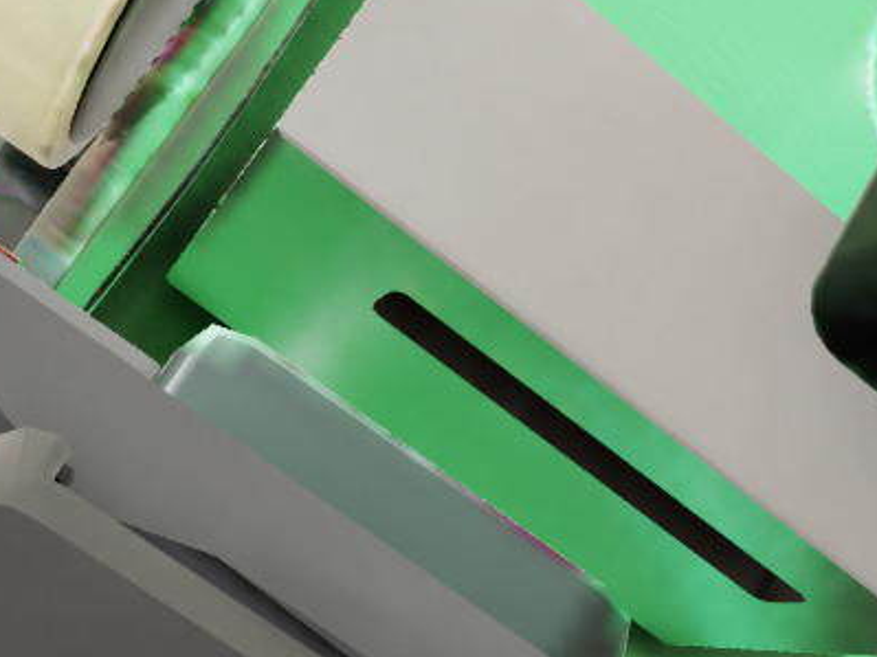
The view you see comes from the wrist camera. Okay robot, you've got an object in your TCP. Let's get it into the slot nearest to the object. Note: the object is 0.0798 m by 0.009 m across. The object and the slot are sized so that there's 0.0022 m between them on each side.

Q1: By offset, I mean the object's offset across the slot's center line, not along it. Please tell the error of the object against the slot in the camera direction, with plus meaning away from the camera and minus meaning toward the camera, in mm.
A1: -12 mm
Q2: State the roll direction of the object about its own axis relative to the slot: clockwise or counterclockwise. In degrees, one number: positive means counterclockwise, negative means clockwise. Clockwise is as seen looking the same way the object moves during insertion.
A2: 1
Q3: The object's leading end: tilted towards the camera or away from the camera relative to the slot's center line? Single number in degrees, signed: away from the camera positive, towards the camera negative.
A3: 2
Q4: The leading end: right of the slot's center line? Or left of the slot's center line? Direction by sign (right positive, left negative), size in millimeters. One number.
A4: -20
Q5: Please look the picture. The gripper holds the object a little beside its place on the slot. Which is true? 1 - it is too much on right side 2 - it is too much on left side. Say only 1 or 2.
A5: 2
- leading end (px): [429, 468]
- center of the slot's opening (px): [592, 456]
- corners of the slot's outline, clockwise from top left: [366, 306], [396, 286], [813, 603], [761, 602]
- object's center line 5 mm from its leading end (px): [412, 496]
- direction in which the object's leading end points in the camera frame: [0.50, -0.81, 0.30]
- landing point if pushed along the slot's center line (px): [492, 366]
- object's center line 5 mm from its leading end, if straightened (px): [412, 496]
